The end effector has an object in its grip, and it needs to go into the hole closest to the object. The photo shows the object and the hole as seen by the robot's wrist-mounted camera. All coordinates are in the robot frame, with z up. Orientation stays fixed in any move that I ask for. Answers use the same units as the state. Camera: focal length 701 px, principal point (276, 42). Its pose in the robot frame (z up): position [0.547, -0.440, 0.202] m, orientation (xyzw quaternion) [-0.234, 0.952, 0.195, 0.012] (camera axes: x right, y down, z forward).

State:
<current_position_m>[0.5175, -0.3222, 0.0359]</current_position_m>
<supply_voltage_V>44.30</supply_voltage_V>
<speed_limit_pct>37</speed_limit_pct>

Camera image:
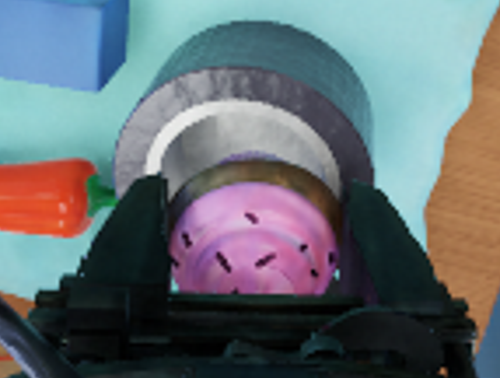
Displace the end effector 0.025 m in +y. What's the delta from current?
[0.0000, 0.0250, 0.0000]
